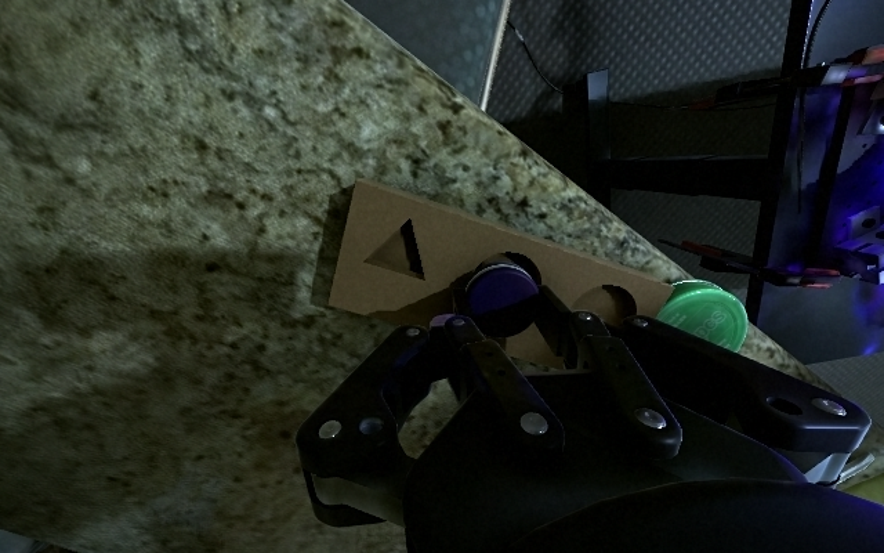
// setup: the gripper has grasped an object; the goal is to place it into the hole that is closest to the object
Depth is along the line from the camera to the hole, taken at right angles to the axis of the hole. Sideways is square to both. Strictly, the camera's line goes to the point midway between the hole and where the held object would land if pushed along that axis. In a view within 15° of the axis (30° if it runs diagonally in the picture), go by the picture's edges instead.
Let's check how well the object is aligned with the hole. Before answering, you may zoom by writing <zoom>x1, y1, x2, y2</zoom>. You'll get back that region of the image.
<zoom>410, 200, 550, 340</zoom>
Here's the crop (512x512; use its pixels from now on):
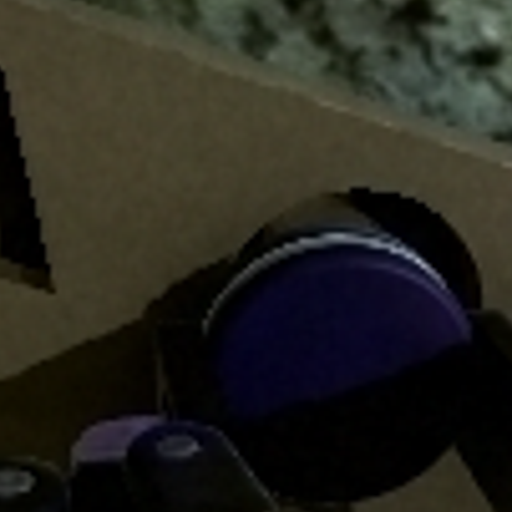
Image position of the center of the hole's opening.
(349, 318)
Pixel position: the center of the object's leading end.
(321, 346)
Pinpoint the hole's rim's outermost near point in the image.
(290, 207)
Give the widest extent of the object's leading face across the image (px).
264
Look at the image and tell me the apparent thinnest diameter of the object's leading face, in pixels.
235
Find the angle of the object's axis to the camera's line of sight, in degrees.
26
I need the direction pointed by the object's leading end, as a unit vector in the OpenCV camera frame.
[-0.02, -0.34, 0.94]
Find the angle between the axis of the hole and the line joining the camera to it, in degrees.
26
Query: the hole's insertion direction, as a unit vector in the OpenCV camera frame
[-0.02, -0.34, 0.94]
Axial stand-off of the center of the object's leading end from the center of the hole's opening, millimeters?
0.6 mm
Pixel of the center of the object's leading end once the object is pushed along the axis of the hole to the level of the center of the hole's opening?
(321, 345)
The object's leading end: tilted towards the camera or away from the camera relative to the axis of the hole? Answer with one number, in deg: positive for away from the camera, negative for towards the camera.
0
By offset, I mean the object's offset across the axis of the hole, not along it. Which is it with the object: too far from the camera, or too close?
Too far from the camera, 1.8 mm.
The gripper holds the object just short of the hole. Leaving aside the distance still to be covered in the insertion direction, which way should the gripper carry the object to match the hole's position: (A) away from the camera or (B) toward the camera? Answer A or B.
B
